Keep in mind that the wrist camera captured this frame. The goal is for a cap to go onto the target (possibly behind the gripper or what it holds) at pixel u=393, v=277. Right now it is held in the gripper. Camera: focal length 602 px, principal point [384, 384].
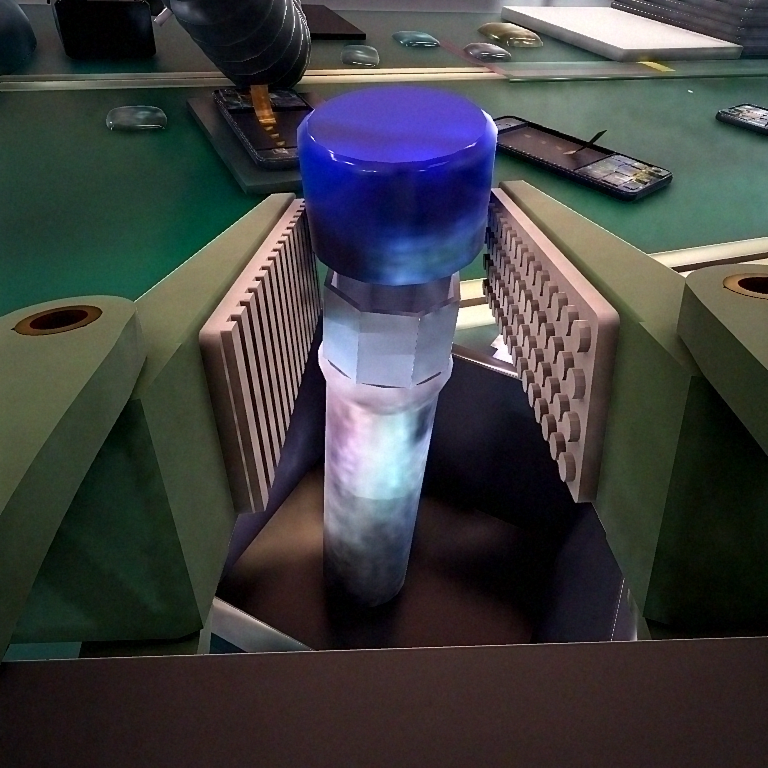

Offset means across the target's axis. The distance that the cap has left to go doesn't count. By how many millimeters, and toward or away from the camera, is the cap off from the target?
2.2 mm away from the camera.

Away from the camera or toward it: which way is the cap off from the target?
away

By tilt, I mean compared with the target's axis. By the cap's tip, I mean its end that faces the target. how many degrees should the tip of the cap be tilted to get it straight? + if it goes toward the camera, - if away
+6°

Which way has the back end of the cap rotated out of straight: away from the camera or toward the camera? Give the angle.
Toward the camera, 6°

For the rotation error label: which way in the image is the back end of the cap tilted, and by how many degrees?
Left, 5°
